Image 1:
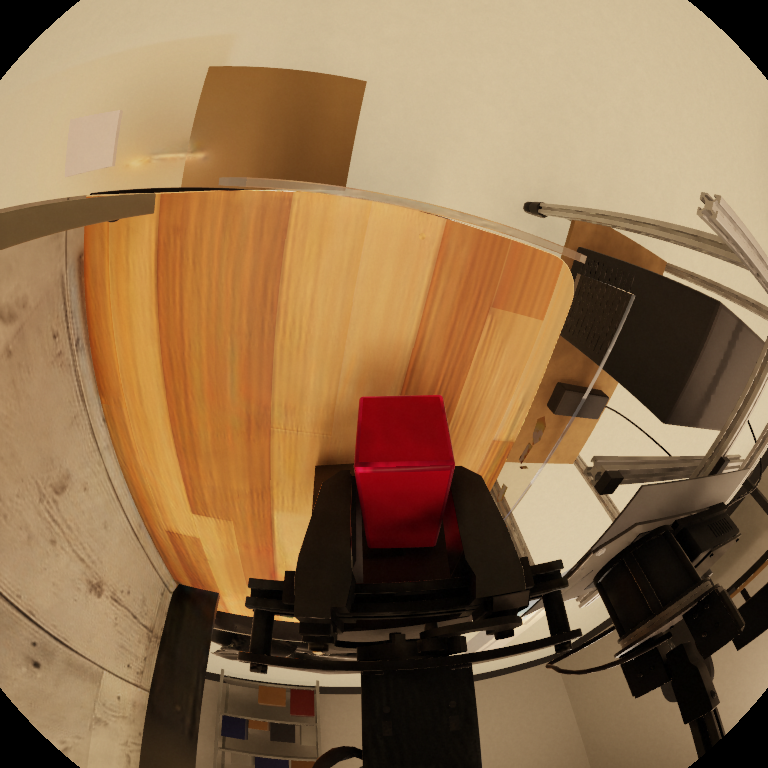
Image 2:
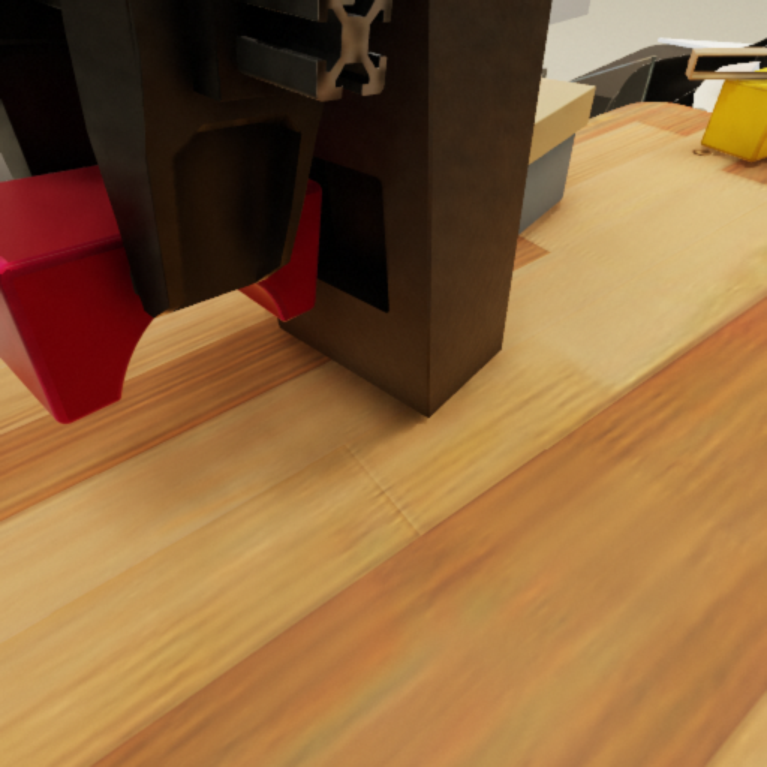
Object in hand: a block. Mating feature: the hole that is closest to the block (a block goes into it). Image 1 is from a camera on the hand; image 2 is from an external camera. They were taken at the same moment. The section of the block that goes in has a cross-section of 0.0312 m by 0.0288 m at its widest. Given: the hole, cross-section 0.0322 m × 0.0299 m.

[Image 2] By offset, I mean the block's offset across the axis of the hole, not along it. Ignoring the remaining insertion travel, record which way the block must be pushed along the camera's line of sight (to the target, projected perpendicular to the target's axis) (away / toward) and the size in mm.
Toward, 13 mm
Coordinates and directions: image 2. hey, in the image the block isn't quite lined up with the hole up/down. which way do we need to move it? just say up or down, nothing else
down
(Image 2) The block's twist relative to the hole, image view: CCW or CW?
CW
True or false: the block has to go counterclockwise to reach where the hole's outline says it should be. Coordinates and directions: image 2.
True.
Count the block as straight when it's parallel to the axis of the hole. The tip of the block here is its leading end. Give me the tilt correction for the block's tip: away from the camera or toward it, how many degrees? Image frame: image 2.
Toward the camera, 7°
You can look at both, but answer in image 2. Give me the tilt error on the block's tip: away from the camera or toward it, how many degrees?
Away from the camera, 7°
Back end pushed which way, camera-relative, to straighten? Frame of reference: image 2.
Away from the camera.
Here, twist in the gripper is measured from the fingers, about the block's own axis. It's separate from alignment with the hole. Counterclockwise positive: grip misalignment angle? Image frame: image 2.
-2°
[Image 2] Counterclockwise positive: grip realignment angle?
+2°
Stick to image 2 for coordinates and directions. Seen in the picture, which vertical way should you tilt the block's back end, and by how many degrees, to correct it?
Down, 7°
